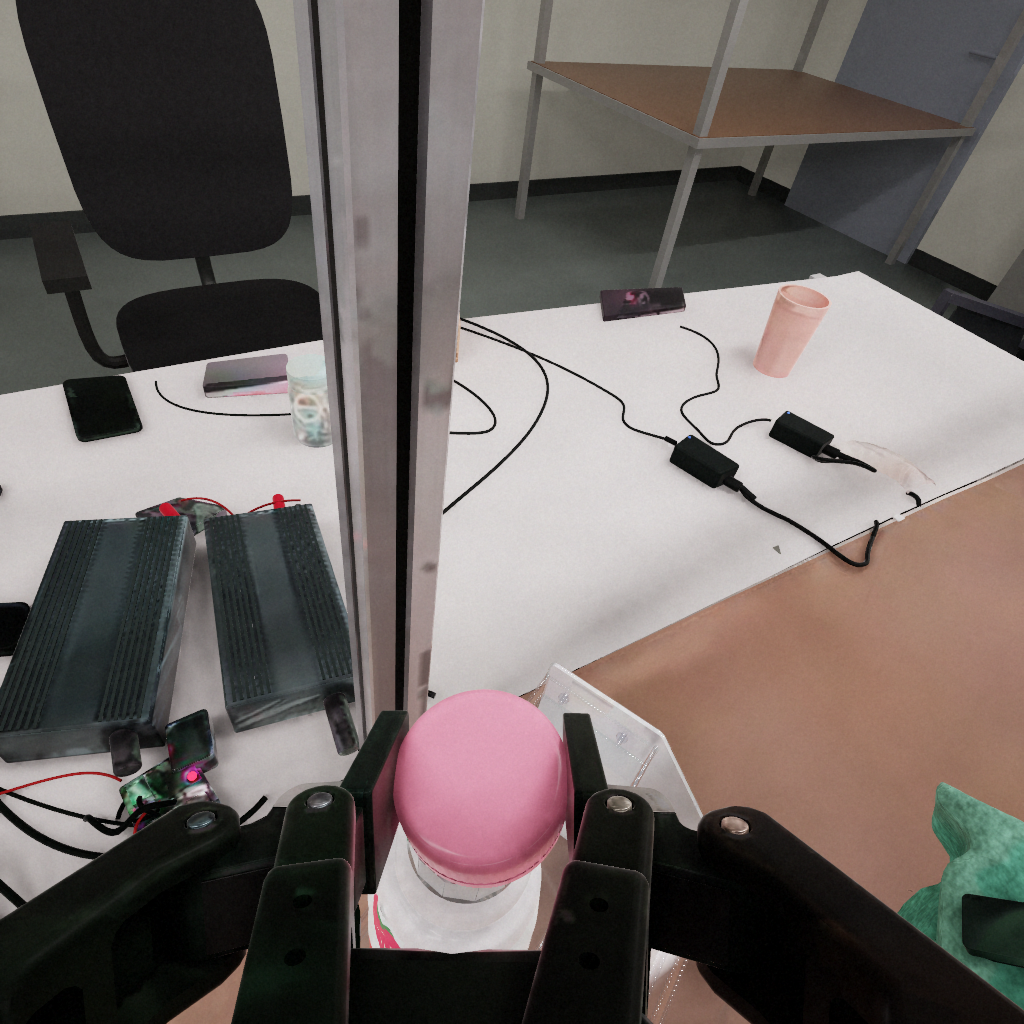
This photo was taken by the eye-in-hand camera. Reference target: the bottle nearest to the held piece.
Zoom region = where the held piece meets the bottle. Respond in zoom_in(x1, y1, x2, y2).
zoom_in(290, 610, 640, 960)
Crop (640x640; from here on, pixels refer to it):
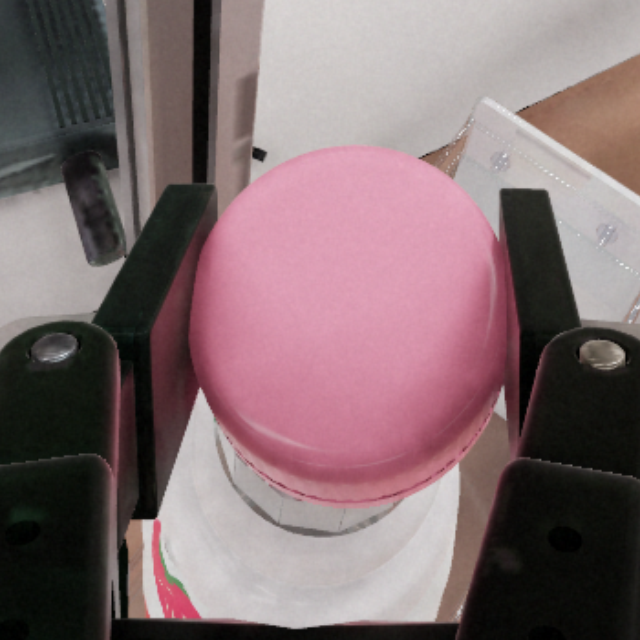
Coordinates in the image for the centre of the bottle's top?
(331, 379)
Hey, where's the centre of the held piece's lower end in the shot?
(355, 333)
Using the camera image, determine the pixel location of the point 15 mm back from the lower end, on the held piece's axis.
(349, 296)
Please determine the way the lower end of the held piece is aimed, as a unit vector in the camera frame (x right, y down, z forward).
[0.01, 0.64, 0.77]
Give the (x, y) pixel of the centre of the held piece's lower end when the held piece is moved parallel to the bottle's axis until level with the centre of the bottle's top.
(337, 409)
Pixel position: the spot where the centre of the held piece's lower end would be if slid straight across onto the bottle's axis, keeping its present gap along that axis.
(349, 300)
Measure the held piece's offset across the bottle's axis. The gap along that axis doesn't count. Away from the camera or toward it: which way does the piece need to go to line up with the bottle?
away
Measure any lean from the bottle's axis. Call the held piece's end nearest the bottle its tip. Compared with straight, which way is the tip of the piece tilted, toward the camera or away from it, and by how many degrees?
Away from the camera, 7°
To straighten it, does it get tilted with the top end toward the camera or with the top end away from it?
Top away
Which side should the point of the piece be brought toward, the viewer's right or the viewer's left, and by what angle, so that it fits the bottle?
The viewer's left, 7°
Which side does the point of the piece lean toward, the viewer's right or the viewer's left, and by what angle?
The viewer's right, 7°
